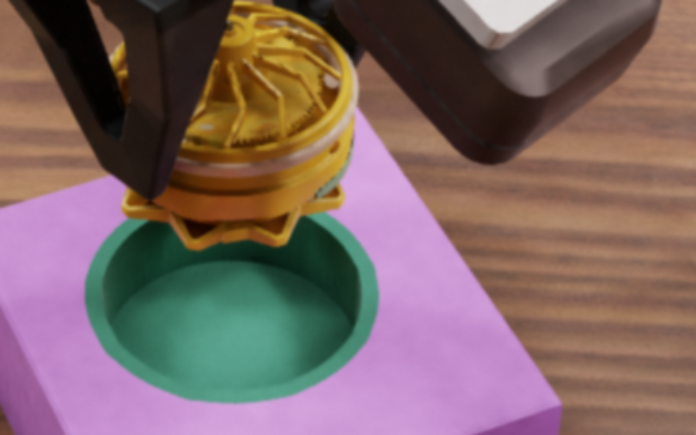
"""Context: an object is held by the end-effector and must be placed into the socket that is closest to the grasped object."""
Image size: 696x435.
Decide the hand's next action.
Tilt the object's top 3.0° toward the viewer, pivoting on its bottom. Then slide it straight in.
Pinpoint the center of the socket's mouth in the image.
(232, 291)
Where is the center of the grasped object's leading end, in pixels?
(229, 170)
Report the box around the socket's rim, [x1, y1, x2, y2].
[102, 198, 361, 389]
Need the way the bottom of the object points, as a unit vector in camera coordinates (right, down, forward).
[0.00, 0.80, 0.60]
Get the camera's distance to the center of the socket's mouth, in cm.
58.5 cm
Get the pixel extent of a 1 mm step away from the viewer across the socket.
3.5
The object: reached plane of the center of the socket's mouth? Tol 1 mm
no
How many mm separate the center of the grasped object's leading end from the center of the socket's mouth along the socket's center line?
36.1 mm
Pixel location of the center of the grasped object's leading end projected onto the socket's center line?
(233, 168)
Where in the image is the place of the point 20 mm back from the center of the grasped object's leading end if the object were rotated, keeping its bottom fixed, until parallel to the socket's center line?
(230, 97)
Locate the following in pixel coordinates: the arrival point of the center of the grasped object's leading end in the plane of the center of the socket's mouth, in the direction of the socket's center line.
(228, 292)
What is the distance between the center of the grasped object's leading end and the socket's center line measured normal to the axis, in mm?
0.8 mm
